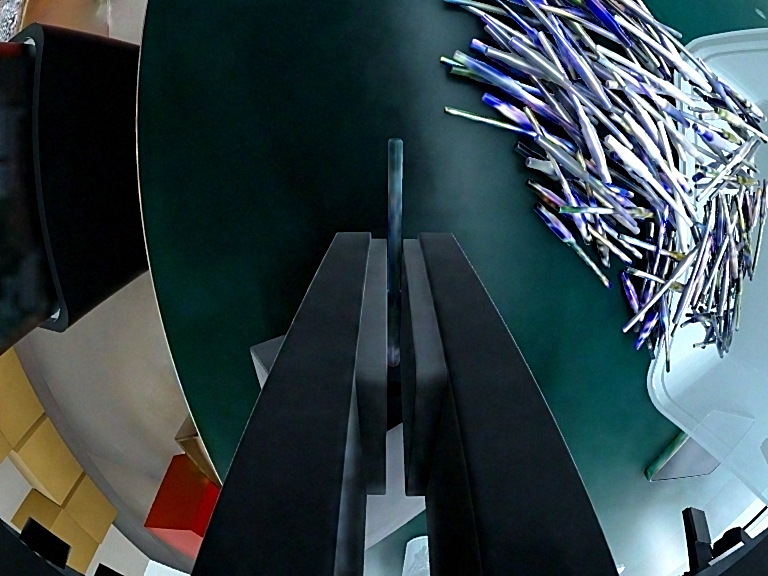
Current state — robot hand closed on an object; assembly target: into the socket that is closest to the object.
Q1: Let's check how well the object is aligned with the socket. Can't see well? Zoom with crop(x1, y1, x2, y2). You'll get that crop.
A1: crop(290, 250, 480, 440)
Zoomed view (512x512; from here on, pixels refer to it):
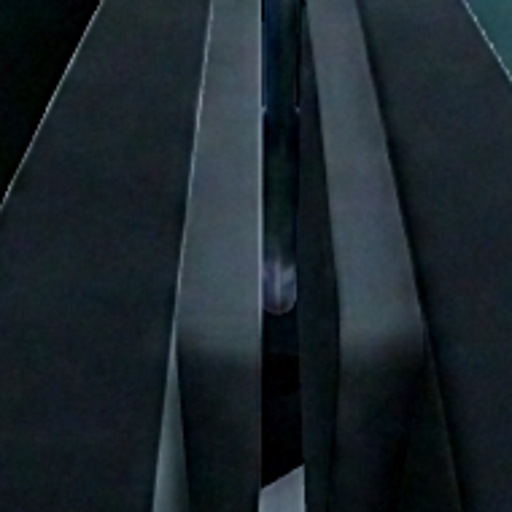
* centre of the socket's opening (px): x=279, y=373
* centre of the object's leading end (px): x=277, y=303
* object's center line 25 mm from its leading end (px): x=280, y=75
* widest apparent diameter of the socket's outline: 64 px
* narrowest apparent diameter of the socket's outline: 42 px
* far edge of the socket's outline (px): x=278, y=353
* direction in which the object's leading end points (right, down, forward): [0.01, 0.79, 0.61]
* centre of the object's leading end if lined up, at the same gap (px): x=278, y=356
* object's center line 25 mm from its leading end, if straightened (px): x=270, y=36
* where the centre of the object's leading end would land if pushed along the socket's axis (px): x=277, y=320
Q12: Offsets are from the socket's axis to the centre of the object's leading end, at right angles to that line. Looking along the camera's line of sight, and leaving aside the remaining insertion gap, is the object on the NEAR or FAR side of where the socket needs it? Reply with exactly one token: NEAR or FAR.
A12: FAR
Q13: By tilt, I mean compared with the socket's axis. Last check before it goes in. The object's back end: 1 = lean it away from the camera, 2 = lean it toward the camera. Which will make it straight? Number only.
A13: 1
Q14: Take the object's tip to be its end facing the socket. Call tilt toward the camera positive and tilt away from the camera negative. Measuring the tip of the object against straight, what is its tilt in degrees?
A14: -14°
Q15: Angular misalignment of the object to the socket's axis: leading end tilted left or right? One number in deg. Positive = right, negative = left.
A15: -1
